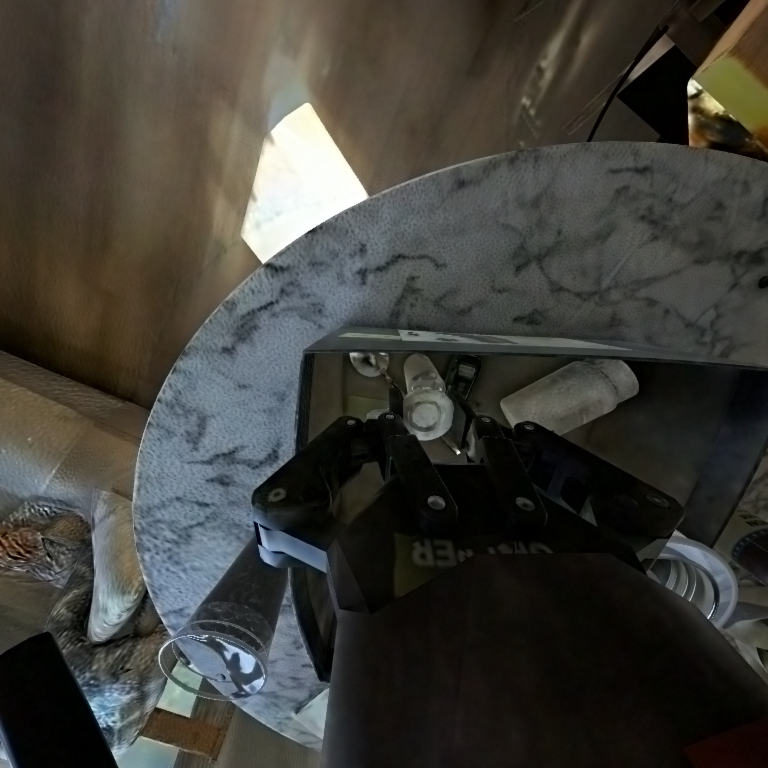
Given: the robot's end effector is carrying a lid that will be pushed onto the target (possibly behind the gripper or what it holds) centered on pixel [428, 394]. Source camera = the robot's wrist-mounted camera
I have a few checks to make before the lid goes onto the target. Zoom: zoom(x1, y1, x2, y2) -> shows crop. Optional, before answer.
zoom(370, 340, 470, 440)
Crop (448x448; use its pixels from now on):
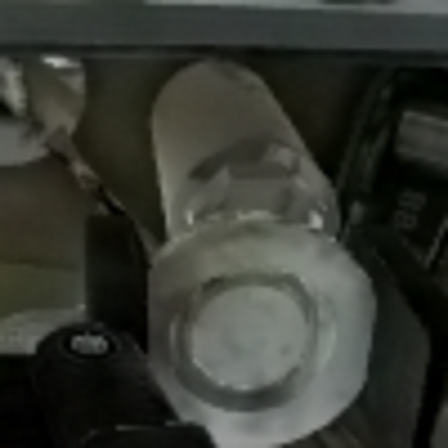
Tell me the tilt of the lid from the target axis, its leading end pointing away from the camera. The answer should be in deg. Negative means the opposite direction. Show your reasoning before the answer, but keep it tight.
If it were straight, the lid would be seen about 24° from end-on
It's seen about 29° from end-on
Its back end leans 29 - 24 = 5° away from the camera, so its leading end points toward the camera
Answer: -5
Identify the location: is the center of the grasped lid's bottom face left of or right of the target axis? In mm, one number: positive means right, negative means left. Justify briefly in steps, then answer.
Leading end at (237,299), target at (260,243)
Gap along the axis ≈ 16.6 mm
Pushed straight on, it lands at (225,258)
Its miss has a component of 37.8 px left
Scale that way ≈ 6.42 px/mm
Offset = 37.8 / 6.42 = 5.9 mm
Answer: -5.9
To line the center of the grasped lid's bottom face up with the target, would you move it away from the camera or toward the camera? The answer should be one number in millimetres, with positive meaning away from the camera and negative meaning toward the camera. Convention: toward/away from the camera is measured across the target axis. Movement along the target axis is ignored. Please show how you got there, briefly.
Leading end at (237,299), target at (260,243)
Gap along the axis ≈ 16.6 mm
Pushed straight on, it lands at (225,258)
Its miss has a component of 3.5 px away from the camera
Scale that way ≈ 5.94 px/mm
Offset = 3.5 / 5.94 = 0.6 mm
Answer: -0.6
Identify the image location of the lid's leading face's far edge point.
(264,379)
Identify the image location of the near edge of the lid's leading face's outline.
(208,214)
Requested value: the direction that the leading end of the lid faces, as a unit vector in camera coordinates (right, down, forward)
[-0.01, -0.38, 0.93]
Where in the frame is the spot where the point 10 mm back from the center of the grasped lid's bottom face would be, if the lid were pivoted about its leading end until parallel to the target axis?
(245,328)
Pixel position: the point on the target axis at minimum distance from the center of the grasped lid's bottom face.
(275,283)
